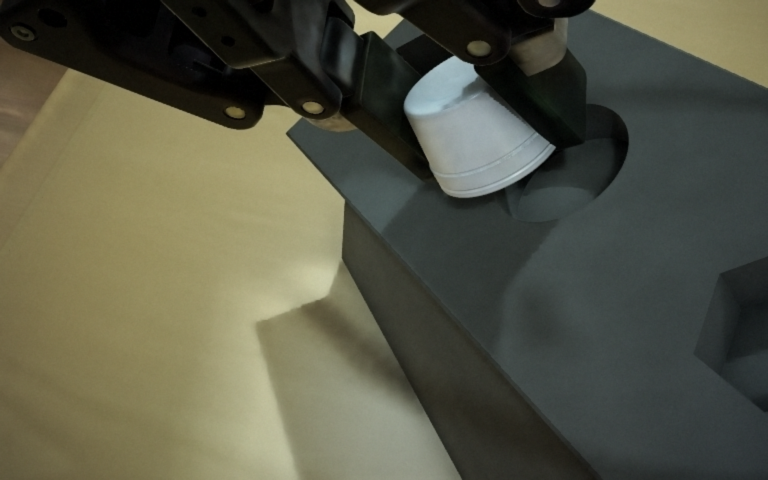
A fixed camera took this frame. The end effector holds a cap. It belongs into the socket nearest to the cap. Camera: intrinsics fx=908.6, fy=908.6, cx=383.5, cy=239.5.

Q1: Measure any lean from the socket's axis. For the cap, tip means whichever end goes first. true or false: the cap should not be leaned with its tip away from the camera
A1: false

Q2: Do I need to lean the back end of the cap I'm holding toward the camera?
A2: Yes.

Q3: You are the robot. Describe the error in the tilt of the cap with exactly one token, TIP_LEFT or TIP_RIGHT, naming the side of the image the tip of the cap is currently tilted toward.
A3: TIP_LEFT

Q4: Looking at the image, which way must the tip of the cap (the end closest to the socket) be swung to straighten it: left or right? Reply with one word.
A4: right

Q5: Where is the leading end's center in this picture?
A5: (500, 155)

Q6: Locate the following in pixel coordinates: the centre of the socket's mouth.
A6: (557, 161)

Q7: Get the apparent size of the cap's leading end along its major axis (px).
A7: 136

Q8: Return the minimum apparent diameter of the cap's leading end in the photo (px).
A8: 59

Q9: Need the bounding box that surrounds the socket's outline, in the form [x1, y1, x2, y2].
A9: [492, 103, 628, 221]

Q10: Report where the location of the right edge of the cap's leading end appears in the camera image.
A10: (560, 120)

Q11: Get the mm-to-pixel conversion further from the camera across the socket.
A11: 2.7

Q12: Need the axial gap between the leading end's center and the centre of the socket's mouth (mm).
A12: 9.9

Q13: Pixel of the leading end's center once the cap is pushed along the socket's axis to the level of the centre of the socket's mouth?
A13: (519, 179)

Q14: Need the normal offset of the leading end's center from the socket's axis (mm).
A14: 10.6
